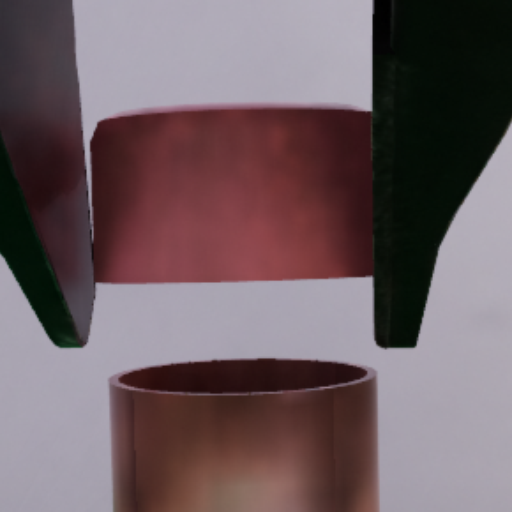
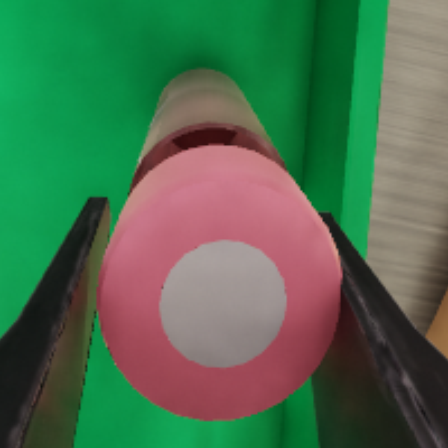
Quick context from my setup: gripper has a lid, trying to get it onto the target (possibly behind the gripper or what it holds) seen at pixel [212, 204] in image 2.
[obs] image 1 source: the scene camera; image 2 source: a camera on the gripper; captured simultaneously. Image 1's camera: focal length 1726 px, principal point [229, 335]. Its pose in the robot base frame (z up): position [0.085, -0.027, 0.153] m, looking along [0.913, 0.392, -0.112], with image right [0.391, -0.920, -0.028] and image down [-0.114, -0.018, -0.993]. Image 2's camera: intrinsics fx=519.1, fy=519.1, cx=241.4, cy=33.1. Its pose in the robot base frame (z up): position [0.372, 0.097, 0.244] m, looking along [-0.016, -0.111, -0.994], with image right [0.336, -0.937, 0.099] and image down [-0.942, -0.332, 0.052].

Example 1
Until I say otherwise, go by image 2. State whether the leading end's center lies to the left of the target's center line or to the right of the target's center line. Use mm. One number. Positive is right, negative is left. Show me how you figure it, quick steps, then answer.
Leading end at [216, 245], target at [212, 204]
Gap along the axis ≈ 15.2 mm
Pushed straight on, it lands at [213, 217]
Its miss has a component of 0.1 px right
Scale that way ≈ 4.04 px/mm
Offset = 0.1 / 4.04 = 0.0 mm
Answer: 0.0
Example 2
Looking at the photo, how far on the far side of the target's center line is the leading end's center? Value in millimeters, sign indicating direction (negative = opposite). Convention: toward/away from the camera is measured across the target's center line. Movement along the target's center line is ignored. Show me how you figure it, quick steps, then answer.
Image 2: leading end at [216, 245], target at [212, 204]
Image 1: leading end at [241, 278], target at [242, 375]
Let g be the gap along the axis, d the offset away from image 2's camera, and s the offset to the right in image 2
s ≈ 0.0 mm
In image 2 it looks 8.8 mm out along the axis: 0.36 g + 0.93 d = 8.8
In image 1 it looks 14.6 mm out along the axis: 0.99 g - 0.13 d + 0.01 s = 14.6
Solving: g = 15.2 mm, d = 3.6 mm
Answer: 3.6
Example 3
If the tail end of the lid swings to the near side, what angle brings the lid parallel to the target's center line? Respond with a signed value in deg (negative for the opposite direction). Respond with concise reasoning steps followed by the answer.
If it were straight, the lid would be seen about 25° from end-on
It's seen about 22° from end-on
Its tail end leans 25 - 22 = 3° to the near side, so its leading end points to the far side
Answer: -3
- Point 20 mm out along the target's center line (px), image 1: [239, 245]
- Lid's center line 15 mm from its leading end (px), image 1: [238, 178]
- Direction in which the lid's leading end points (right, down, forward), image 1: [0.03, 1.00, 0.05]
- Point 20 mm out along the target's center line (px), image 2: [216, 240]
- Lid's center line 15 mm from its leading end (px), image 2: [220, 277]
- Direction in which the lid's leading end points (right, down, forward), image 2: [-0.10, 0.01, 1.00]
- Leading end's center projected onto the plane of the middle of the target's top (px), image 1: [244, 378]
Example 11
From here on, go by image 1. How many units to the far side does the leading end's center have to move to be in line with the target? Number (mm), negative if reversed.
3.5
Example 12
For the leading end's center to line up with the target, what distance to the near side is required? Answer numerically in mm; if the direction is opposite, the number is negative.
-3.5
